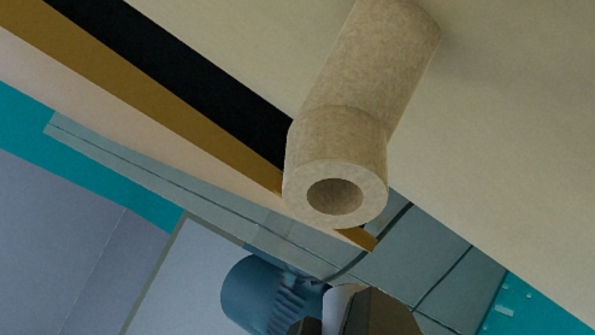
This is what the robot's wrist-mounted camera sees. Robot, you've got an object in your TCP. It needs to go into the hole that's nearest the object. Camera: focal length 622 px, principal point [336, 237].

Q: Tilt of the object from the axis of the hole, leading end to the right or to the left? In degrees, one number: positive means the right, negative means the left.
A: 0
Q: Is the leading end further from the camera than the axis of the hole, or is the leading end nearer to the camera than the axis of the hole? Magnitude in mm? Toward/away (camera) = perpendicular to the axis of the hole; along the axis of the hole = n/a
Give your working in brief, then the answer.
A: Leading end at [352, 296], hole at [335, 197]
Gap along the axis ≈ 26.9 mm
Pushed straight in, it lands at [353, 193]
Its miss has a component of 3.8 px nearer to the camera
Scale that way ≈ 2.83 px/mm
Offset = 3.8 / 2.83 = 1.3 mm
Answer: nearer, 1.3 mm
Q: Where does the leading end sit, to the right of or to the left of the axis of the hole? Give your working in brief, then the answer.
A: Leading end at [352, 296], hole at [335, 197]
Gap along the axis ≈ 26.9 mm
Pushed straight in, it lands at [353, 193]
Its miss has a component of 18.0 px to the right
Scale that way ≈ 4.39 px/mm
Offset = 18.0 / 4.39 = 4.1 mm
Answer: right
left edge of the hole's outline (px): [305, 196]
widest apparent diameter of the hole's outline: 57 px
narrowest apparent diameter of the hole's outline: 37 px
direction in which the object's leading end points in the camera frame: [0.01, -0.81, 0.58]
